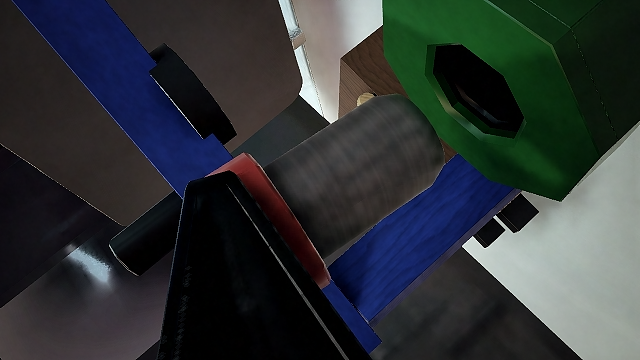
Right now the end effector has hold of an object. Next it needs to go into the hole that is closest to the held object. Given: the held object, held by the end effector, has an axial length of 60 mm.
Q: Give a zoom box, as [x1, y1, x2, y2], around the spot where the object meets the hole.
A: [240, 0, 580, 340]
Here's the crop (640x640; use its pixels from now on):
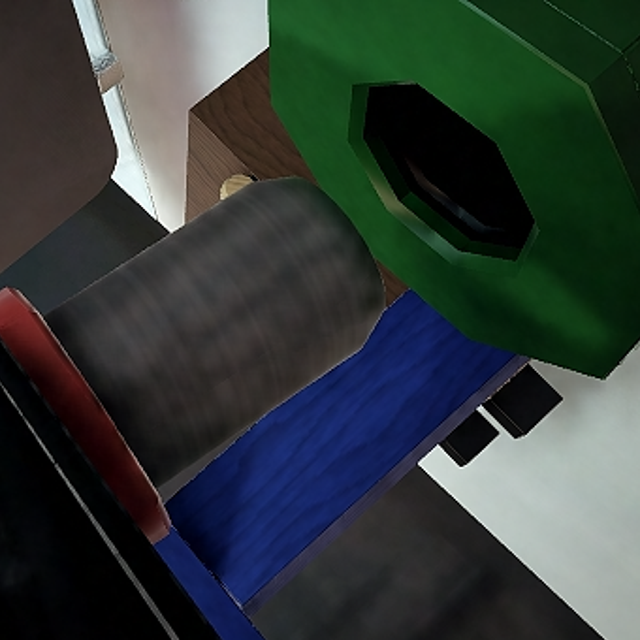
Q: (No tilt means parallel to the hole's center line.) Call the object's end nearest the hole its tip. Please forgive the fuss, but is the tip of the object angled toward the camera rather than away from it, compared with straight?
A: Yes
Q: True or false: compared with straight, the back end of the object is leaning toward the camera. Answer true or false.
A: false
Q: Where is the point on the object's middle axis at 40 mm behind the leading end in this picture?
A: (66, 423)
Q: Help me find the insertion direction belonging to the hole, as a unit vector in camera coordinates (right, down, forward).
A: [0.76, -0.63, 0.17]
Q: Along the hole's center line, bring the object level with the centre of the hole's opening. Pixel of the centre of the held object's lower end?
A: (423, 170)
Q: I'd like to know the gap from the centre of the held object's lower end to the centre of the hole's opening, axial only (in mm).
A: 16 mm
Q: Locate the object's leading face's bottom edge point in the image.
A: (383, 318)
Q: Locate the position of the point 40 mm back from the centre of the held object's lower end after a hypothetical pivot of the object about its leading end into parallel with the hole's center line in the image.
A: (89, 454)
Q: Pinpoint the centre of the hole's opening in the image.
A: (434, 181)
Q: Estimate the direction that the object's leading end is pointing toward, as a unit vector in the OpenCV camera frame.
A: [0.83, -0.55, 0.13]
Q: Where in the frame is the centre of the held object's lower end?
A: (333, 246)
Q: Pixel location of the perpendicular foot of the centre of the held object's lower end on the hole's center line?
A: (344, 258)
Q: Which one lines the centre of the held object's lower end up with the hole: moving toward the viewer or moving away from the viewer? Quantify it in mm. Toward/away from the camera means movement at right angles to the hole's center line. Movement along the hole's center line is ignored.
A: 0 mm
